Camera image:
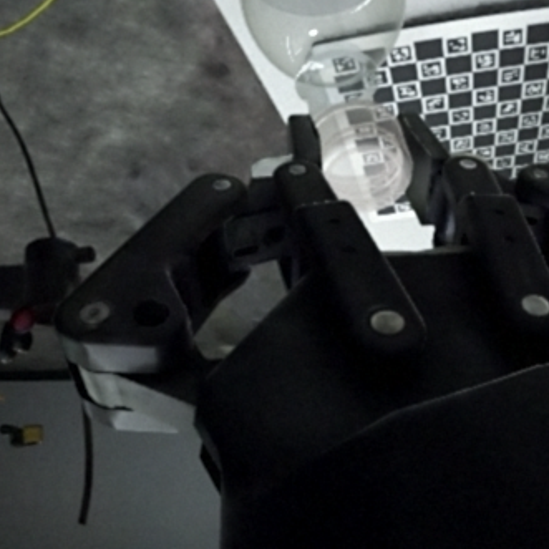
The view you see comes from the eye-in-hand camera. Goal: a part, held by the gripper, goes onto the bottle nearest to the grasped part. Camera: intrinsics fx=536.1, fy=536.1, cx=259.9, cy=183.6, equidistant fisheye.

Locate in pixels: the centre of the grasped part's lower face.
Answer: (354, 139)

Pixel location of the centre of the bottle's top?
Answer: (337, 85)

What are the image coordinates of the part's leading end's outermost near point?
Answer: (347, 100)

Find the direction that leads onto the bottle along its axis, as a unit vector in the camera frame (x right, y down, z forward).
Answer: [-0.02, -0.84, 0.54]

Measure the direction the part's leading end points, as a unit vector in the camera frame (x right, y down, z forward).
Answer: [-0.02, -0.67, 0.74]

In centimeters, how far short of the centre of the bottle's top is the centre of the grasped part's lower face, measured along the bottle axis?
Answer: 2.96 cm

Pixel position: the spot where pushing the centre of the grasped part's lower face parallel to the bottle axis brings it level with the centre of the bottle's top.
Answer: (343, 73)

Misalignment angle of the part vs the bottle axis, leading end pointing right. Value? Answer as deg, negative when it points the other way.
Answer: -4

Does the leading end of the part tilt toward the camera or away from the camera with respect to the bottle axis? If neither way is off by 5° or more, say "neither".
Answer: away

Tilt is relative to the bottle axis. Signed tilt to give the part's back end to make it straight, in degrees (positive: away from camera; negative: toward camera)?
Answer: +15°

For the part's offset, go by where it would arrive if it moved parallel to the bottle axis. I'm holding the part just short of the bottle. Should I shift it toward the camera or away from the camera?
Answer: I should shift it away from the camera.
